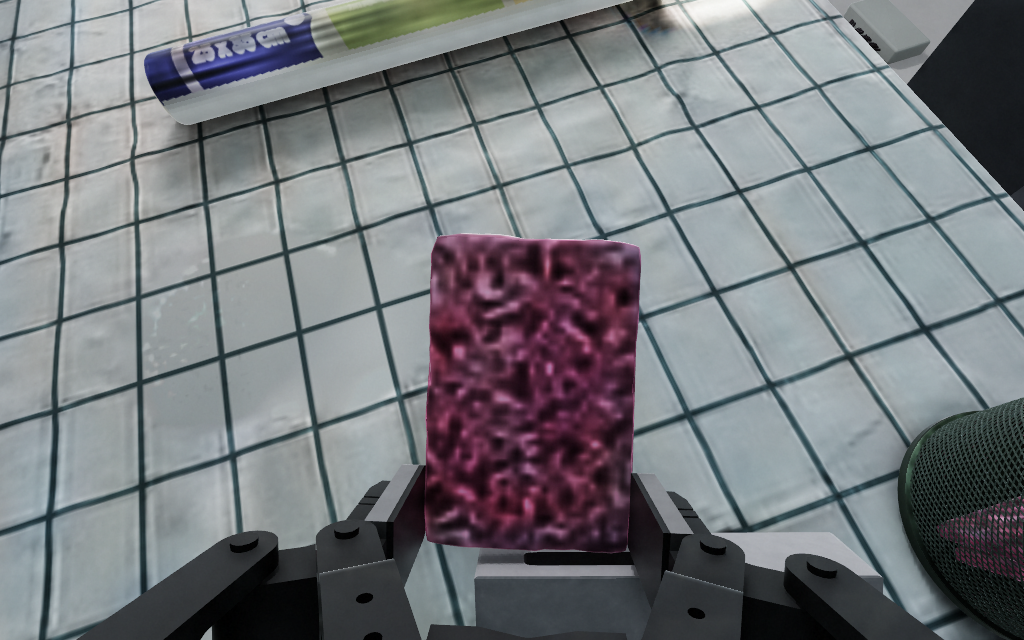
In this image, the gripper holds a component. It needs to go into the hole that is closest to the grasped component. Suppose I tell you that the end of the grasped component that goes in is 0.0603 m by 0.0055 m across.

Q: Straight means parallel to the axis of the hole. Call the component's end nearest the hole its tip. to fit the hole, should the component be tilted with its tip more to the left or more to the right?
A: right

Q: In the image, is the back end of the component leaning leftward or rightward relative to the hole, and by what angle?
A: Rightward, 2.6°

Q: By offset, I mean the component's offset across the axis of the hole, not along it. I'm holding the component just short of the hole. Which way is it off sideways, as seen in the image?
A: Left.

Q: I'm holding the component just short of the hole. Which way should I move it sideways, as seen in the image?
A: Right.

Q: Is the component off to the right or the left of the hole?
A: It's off to the left.

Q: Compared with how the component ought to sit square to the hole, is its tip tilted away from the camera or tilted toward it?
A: Toward it

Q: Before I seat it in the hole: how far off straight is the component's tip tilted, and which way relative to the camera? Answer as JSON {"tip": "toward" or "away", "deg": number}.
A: {"tip": "toward", "deg": 4.8}
